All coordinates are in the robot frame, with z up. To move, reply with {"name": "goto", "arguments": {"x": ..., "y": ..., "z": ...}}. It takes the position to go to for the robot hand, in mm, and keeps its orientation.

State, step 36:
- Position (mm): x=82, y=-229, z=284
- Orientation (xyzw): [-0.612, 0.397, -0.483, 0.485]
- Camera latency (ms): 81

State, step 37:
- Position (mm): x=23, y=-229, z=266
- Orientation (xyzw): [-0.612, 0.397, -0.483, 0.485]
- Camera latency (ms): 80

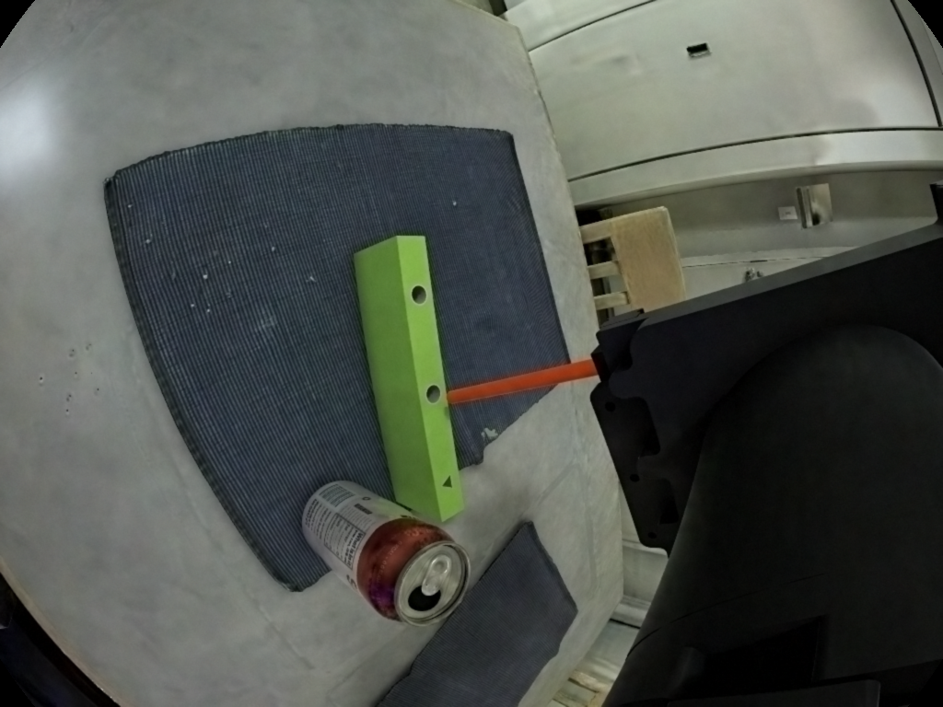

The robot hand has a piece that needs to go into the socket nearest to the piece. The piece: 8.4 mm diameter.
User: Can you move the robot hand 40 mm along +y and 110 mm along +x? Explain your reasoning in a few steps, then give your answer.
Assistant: Now at x=23, y=-229, z=266
Move by x=110, y=40, z=0
x: 23 + 110 = 133
y: -229 + 40 = -189
z: 266 + 0 = 266
Final answer: {"name": "goto", "arguments": {"x": 133, "y": -189, "z": 266}}

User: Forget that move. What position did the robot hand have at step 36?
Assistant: x=82, y=-229, z=284

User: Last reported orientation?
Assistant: [-0.612, 0.397, -0.483, 0.485]

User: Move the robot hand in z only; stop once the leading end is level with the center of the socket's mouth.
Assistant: {"name": "goto", "arguments": {"x": 23, "y": -229, "z": 246}}
